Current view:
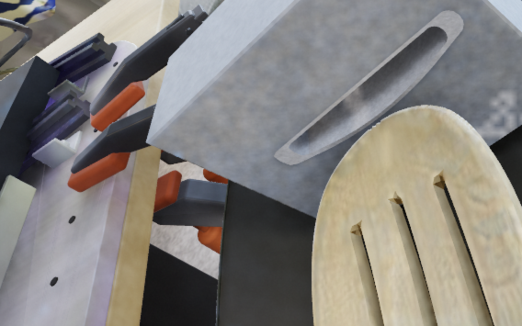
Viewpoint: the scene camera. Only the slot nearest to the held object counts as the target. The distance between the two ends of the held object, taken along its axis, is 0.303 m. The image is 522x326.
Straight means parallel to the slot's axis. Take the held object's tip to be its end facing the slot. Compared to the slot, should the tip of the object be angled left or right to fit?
Right.
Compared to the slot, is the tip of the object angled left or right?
Left.
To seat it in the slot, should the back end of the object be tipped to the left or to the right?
left
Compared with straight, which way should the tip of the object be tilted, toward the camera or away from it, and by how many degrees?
Away from the camera, 3°
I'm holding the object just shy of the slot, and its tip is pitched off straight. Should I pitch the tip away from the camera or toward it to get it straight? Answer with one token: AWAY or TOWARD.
AWAY
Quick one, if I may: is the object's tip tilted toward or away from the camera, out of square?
Toward
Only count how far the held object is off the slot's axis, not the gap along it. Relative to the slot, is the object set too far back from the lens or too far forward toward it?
Too far back from the lens, 5 mm.
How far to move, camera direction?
5 mm toward the camera.
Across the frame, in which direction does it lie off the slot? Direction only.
right
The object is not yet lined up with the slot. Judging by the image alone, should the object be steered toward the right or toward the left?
Toward the left
